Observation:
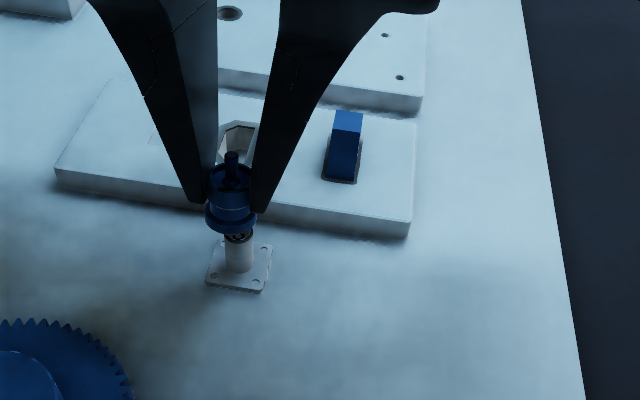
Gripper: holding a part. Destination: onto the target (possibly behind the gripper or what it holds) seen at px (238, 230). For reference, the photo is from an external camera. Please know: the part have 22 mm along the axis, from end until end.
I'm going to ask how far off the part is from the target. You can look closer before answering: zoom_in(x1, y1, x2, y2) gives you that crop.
zoom_in(160, 120, 300, 260)
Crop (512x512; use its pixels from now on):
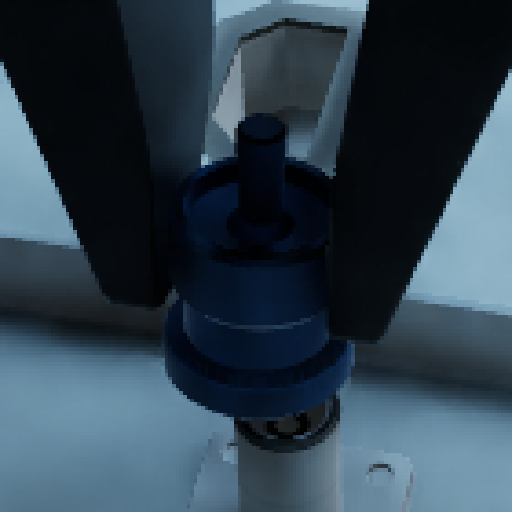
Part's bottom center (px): (258, 358)
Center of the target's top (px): (286, 405)
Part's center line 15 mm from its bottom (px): (260, 207)
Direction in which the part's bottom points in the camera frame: [-0.10, 0.76, 0.64]
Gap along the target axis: 2 mm
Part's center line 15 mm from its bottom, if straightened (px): (251, 225)
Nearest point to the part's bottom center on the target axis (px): (285, 390)
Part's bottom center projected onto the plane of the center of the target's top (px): (259, 374)
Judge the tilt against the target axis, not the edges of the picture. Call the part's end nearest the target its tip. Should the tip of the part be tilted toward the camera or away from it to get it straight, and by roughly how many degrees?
Away from the camera, 7°
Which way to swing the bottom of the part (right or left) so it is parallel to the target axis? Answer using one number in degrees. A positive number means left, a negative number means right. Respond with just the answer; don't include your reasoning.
-3
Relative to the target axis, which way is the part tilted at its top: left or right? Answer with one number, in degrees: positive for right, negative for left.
3
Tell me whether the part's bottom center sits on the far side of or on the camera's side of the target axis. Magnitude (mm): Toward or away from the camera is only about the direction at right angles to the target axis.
3 mm to the far side
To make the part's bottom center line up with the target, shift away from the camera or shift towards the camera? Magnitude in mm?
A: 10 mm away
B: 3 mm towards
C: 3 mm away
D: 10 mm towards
B
